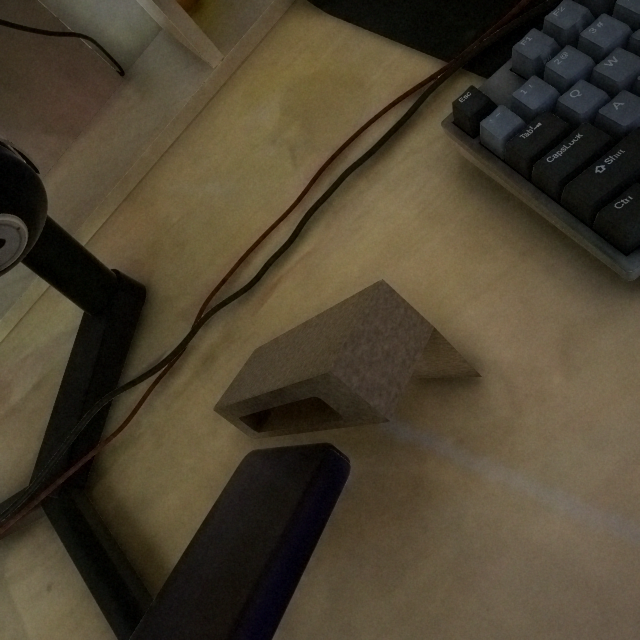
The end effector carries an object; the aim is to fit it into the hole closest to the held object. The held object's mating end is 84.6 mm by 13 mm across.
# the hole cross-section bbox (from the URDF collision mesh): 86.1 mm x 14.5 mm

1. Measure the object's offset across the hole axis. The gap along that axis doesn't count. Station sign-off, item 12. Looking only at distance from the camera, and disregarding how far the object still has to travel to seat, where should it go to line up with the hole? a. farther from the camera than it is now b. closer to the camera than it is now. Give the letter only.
b

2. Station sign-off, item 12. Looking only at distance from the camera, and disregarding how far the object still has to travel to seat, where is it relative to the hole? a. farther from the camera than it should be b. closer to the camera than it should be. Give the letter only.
a

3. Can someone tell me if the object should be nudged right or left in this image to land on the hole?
It should be nudged left.
